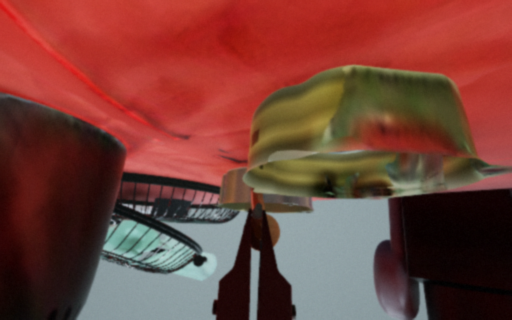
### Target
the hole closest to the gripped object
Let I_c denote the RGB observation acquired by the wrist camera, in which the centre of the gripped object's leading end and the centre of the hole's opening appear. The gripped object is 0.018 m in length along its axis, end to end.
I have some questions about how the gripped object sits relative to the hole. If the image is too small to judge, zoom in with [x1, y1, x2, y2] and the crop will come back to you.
[210, 170, 310, 270]
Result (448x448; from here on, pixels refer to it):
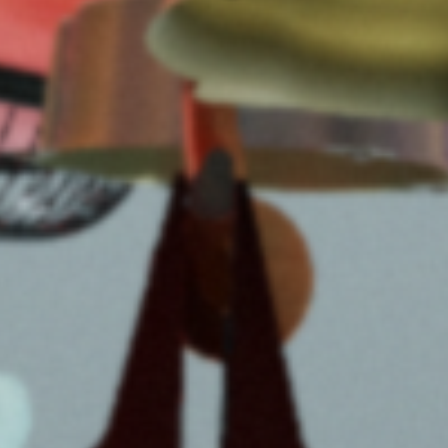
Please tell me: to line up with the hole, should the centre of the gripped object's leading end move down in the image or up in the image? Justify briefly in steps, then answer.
Leading end at (212, 196), hole at (232, 277)
Gap along the axis ≈ 0.7 mm
Pushed straight in, it lands at (212, 197)
Its miss has a component of 79.9 px up in the image
Scale that way ≈ 8.66 px/mm
Offset = 79.9 / 8.66 = 9.2 mm
Answer: down
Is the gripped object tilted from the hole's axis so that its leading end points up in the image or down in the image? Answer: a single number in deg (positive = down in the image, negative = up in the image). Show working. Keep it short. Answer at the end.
Leading end at (212, 196)
10 mm back along its center line: (215, 179)
If it were straight, that would be at (218, 190)
The difference has a component of 11.1 px up in the image
At about 9.18 px/mm, that's 11.1 / 9.18 = 1.2 mm
Its rear end leans asin(1.2 / 10) = 7° that way, so its leading end points down in the image
Answer: 7
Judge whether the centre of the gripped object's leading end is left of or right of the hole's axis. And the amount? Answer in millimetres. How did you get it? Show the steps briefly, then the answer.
Leading end at (212, 196), hole at (232, 277)
Gap along the axis ≈ 0.7 mm
Pushed straight in, it lands at (212, 197)
Its miss has a component of 20.4 px left
Scale that way ≈ 8.35 px/mm
Offset = 20.4 / 8.35 = 2.4 mm
Answer: left, 2.4 mm
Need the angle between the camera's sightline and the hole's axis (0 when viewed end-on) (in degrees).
5 deg
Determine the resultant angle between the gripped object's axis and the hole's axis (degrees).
7 deg
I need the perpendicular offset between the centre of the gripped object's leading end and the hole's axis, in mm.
9.5 mm
